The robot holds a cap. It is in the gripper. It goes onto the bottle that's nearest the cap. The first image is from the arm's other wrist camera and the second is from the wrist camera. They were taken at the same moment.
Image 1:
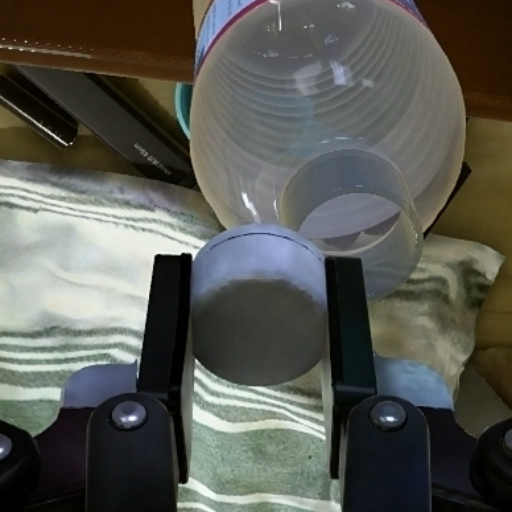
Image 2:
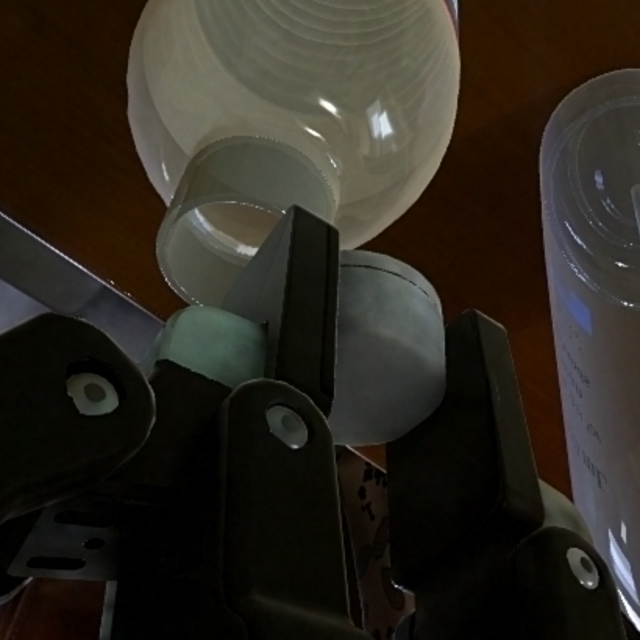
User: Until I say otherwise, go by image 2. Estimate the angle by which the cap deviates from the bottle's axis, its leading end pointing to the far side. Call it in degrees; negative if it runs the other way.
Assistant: 1

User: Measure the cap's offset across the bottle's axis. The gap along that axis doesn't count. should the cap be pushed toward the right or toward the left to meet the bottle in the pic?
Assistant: toward the left

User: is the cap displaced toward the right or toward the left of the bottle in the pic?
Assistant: toward the right

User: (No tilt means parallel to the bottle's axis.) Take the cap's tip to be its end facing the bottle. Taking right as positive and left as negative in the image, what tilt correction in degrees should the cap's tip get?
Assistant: 4°

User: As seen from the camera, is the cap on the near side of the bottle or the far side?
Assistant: far

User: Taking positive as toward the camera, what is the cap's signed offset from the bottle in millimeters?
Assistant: -2 mm
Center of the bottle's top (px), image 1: [355, 248]
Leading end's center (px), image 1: [259, 283]
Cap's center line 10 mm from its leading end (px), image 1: [259, 315]
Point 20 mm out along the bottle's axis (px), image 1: [369, 306]
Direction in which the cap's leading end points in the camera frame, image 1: [-0.02, -0.58, 0.81]
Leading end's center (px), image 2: [353, 317]
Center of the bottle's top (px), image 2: [238, 264]
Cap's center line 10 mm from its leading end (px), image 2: [350, 364]
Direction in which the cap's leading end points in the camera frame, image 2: [0.09, -0.72, 0.69]
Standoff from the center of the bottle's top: 3 mm
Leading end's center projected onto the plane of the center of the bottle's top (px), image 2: [355, 303]
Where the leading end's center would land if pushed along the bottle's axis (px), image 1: [259, 274]
